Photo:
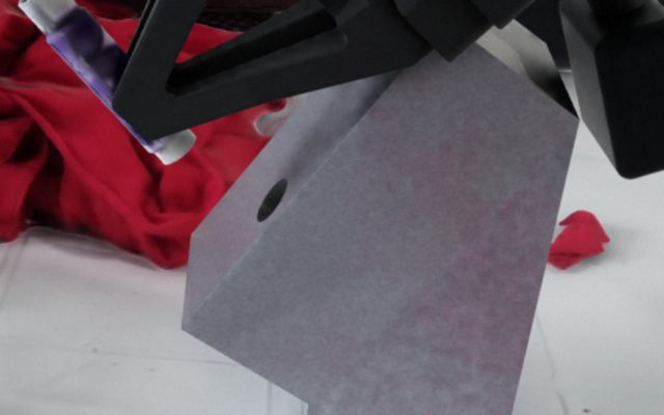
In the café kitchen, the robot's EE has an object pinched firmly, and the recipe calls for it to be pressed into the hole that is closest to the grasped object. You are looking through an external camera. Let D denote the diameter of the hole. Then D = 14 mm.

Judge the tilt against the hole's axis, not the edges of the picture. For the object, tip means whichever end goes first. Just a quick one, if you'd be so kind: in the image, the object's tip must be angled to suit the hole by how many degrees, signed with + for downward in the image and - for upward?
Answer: -14°

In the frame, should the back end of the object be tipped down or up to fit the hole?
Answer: down

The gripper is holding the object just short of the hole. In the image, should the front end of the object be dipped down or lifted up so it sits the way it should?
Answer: up

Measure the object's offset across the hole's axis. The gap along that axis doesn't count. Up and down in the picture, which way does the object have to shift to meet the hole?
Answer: Up

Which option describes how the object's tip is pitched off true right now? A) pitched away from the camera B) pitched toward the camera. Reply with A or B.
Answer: A

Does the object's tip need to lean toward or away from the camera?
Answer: It needs to lean toward the camera.

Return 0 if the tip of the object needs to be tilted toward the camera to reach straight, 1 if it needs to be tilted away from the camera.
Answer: 0
